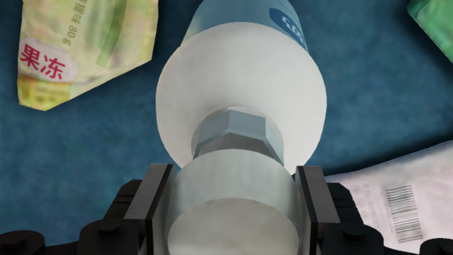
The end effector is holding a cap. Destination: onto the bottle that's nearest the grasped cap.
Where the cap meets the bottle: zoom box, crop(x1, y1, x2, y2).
crop(120, 25, 350, 255)
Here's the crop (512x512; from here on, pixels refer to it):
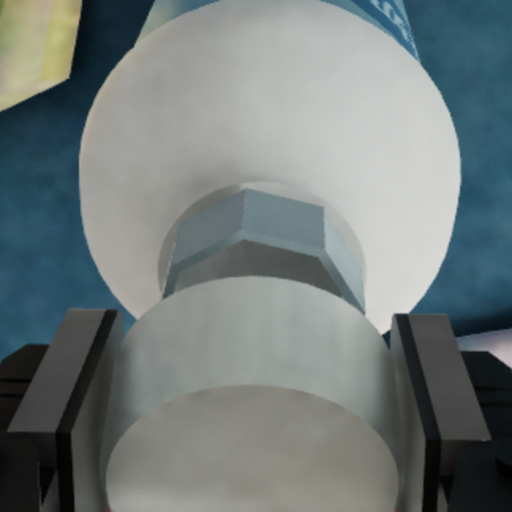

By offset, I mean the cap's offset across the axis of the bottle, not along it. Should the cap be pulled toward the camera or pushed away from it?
pushed

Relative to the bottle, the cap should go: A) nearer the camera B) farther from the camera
B

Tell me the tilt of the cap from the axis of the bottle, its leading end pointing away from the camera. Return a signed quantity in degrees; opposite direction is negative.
-11

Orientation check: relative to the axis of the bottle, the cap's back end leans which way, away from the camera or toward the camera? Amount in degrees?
away, 11°

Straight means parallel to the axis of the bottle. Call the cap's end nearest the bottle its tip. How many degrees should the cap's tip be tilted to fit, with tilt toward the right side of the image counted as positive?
2°

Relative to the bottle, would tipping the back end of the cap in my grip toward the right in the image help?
No
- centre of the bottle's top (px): (258, 324)
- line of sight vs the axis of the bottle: 31°
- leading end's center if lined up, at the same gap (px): (253, 395)
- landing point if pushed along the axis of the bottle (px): (258, 314)
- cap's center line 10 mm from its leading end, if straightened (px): (250, 430)
